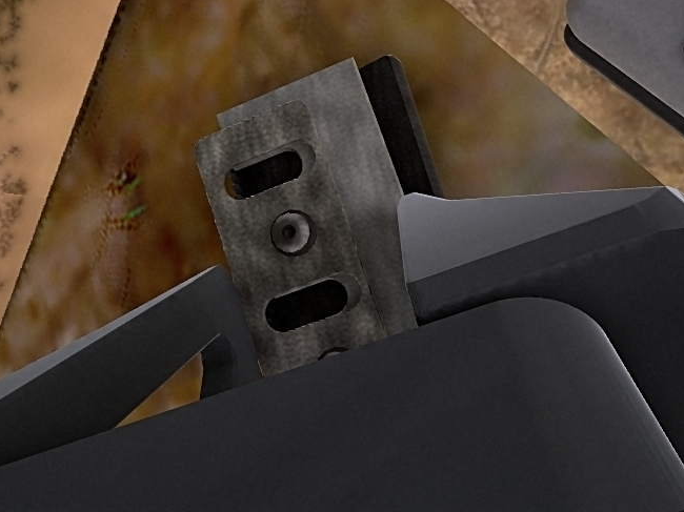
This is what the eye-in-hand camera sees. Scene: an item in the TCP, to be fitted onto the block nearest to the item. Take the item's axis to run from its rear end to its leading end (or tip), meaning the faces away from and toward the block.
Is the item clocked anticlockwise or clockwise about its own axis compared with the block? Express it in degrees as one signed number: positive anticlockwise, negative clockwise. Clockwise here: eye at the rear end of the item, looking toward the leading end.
1
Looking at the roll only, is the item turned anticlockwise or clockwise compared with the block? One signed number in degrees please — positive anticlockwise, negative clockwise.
1
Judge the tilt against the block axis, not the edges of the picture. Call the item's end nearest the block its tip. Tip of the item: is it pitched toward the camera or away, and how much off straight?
Away, 17°
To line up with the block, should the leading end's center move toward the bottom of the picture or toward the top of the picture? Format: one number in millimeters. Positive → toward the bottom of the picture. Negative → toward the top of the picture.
0.2
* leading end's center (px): (339, 294)
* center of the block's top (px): (358, 295)
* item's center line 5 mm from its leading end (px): (333, 294)
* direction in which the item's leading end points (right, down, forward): [0.25, 0.12, 0.96]
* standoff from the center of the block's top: 8.4 mm
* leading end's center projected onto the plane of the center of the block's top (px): (360, 294)
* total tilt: 17 deg
